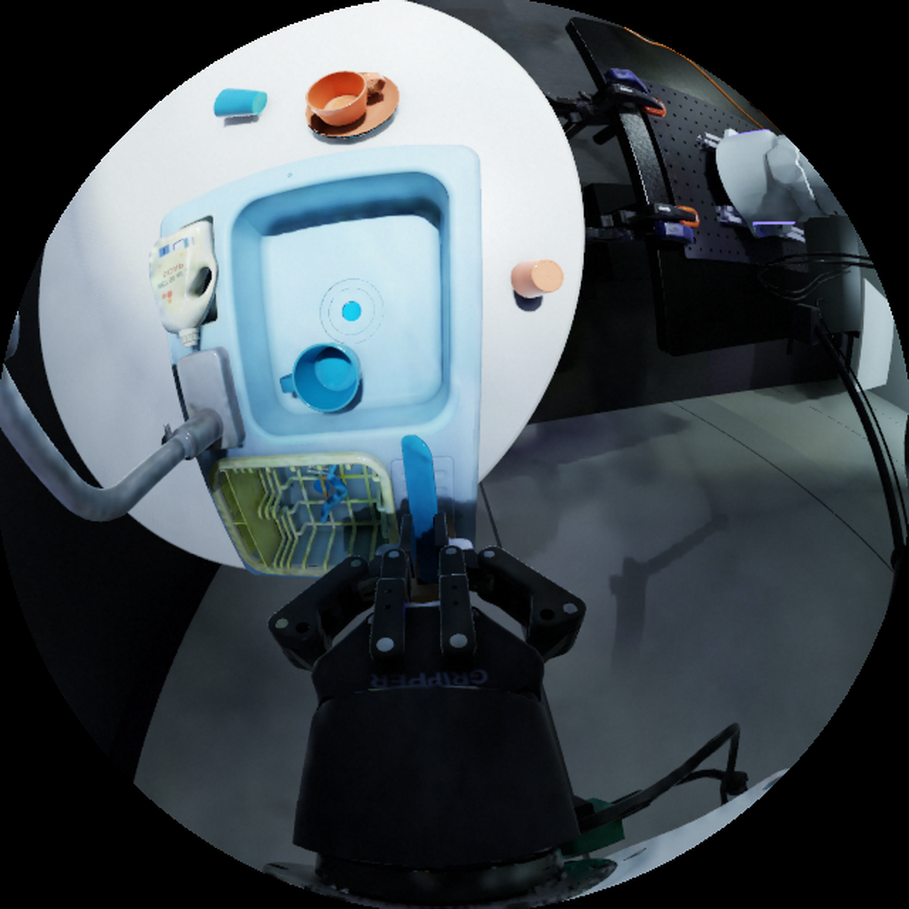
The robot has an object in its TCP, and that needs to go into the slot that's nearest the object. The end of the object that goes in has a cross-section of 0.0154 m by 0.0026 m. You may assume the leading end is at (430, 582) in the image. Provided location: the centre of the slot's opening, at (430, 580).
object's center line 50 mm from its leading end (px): (422, 520)
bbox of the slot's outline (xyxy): [416, 575, 444, 585]
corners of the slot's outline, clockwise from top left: (416, 577), (443, 575), (444, 582), (416, 585)
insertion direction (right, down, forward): [0.05, 0.89, 0.46]
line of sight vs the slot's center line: 40.5°
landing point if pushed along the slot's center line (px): (431, 584)

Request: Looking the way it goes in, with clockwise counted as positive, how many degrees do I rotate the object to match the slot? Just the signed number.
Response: -16.9

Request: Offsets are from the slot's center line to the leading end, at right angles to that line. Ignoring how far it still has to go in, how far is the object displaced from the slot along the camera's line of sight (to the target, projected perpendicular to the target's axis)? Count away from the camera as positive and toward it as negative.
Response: -4 mm

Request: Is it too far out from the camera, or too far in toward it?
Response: Too far in toward the camera, 4 mm.

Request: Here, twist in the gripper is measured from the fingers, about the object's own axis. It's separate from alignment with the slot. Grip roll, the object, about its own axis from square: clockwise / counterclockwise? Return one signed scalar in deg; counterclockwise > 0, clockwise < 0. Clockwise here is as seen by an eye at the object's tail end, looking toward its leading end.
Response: -17.0

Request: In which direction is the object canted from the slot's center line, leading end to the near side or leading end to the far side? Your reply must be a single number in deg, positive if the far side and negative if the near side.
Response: -9.4

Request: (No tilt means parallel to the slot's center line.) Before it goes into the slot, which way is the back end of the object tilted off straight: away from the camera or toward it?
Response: The back end is tilted 9.4° away from the camera.
